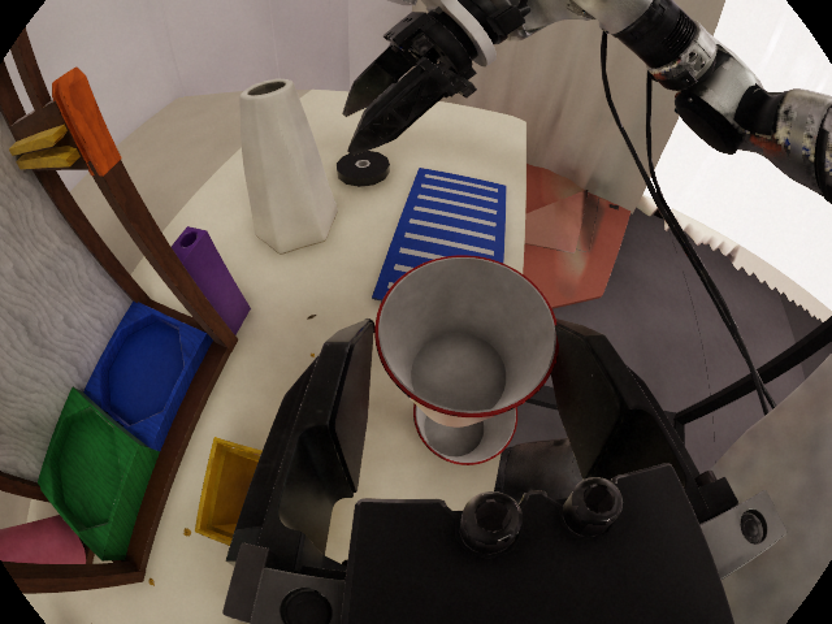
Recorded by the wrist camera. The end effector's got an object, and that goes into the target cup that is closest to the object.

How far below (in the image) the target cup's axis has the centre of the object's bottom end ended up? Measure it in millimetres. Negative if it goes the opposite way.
-3
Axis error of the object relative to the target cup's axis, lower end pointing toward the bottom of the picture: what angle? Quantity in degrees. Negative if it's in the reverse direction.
2
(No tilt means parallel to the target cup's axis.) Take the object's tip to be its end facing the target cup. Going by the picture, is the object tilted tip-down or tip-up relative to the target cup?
tip-down
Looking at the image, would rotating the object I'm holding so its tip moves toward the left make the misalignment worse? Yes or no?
No
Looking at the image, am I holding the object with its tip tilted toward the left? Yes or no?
No
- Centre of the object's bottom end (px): (456,386)
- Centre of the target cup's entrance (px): (467,412)
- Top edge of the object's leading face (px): (454,348)
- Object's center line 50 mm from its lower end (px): (469,324)
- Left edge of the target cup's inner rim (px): (416,412)
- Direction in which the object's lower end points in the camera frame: [0.03, 0.55, 0.84]
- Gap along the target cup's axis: 30 mm
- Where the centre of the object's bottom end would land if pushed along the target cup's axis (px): (445,405)
